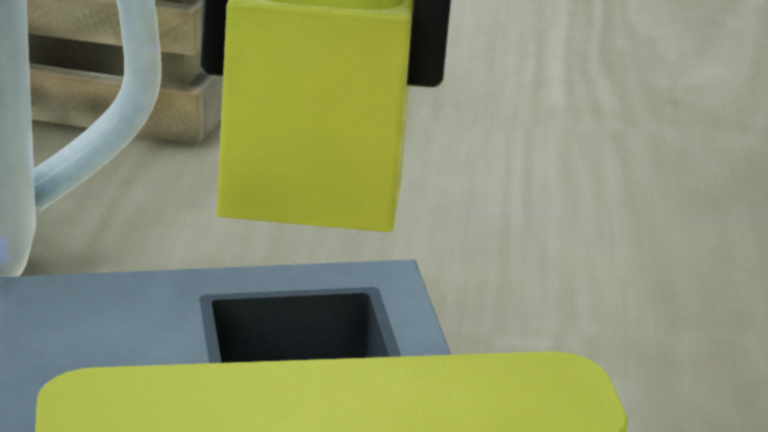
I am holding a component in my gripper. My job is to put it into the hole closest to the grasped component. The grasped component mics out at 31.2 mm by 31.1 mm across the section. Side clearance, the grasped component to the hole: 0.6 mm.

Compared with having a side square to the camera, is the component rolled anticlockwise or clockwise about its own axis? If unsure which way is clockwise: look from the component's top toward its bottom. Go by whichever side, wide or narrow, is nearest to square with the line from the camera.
Clockwise
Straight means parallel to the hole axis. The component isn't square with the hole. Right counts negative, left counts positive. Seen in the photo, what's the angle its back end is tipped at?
-2°
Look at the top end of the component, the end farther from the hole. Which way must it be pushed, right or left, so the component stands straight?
Left
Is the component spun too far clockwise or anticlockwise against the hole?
clockwise
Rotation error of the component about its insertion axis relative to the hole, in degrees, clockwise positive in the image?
+13
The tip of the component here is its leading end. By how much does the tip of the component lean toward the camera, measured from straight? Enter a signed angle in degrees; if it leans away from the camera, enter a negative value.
8°
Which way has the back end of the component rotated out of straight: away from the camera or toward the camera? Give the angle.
Away from the camera, 8°
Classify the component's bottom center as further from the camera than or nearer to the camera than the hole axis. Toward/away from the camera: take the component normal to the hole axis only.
Nearer
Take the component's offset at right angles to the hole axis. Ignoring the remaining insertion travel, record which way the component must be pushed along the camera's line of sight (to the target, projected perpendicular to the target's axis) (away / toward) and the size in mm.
Away, 12.1 mm
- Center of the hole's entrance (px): [300, 336]
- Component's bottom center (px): [312, 197]
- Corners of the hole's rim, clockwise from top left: [211, 299], [368, 292], [394, 374], [225, 383]
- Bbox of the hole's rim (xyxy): [211, 292, 394, 383]
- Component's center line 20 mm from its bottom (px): [319, 91]
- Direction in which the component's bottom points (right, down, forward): [-0.08, 0.95, 0.32]
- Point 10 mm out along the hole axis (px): [301, 291]
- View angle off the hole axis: 60°
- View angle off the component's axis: 72°
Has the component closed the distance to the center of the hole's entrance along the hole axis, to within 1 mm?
No
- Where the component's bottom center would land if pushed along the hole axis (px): [308, 368]
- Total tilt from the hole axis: 8°
